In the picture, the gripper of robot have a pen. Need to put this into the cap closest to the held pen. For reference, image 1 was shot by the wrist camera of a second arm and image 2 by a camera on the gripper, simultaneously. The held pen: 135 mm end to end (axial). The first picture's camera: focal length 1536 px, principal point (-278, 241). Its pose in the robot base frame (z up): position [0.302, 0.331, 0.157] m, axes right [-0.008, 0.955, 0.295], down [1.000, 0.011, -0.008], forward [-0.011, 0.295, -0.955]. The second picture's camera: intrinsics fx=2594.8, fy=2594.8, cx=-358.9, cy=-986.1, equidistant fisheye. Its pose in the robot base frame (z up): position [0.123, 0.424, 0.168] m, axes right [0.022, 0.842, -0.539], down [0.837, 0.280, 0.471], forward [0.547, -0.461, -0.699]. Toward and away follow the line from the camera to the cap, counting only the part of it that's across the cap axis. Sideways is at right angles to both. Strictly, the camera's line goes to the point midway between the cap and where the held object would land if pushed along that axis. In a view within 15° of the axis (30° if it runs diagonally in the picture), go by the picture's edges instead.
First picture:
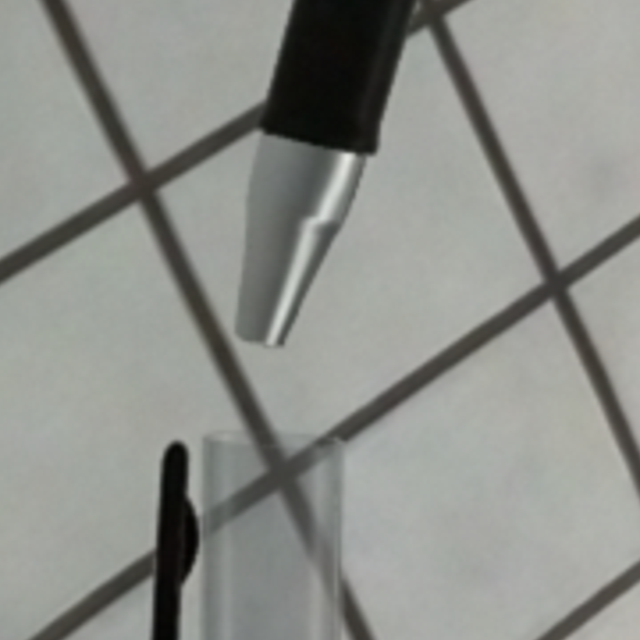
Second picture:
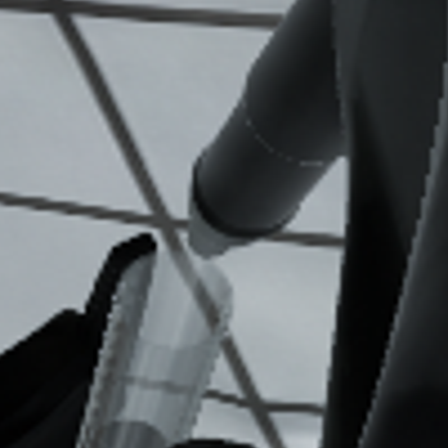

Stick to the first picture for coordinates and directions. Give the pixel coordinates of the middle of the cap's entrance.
(271, 438)

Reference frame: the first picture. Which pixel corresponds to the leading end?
(257, 342)

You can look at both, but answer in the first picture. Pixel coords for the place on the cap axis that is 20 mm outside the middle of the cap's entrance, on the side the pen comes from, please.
(273, 163)

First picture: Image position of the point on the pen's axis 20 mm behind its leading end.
(331, 79)

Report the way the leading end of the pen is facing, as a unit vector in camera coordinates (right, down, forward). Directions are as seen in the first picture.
[-0.22, 0.96, 0.15]

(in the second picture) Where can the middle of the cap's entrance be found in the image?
(175, 299)

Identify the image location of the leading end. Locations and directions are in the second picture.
(207, 238)

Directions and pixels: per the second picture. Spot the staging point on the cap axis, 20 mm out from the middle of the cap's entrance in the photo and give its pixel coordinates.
(210, 176)

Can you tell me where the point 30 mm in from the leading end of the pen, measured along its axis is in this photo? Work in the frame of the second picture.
(288, 129)

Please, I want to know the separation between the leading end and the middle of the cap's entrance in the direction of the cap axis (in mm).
6.8 mm

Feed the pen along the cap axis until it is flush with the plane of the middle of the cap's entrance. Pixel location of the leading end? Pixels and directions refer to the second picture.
(195, 278)

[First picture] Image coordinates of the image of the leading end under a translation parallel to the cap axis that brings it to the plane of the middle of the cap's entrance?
(256, 434)

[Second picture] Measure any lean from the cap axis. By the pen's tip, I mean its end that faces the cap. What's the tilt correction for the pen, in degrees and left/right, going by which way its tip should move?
6° right

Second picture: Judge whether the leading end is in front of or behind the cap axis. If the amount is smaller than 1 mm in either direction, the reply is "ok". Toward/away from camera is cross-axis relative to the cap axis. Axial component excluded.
behind

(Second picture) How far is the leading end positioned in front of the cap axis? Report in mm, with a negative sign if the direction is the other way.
-2.4

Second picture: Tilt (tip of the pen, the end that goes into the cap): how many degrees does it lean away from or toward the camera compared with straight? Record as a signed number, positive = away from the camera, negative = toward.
14°

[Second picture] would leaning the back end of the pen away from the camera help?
yes

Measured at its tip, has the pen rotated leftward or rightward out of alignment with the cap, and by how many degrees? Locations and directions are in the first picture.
Leftward, 14°
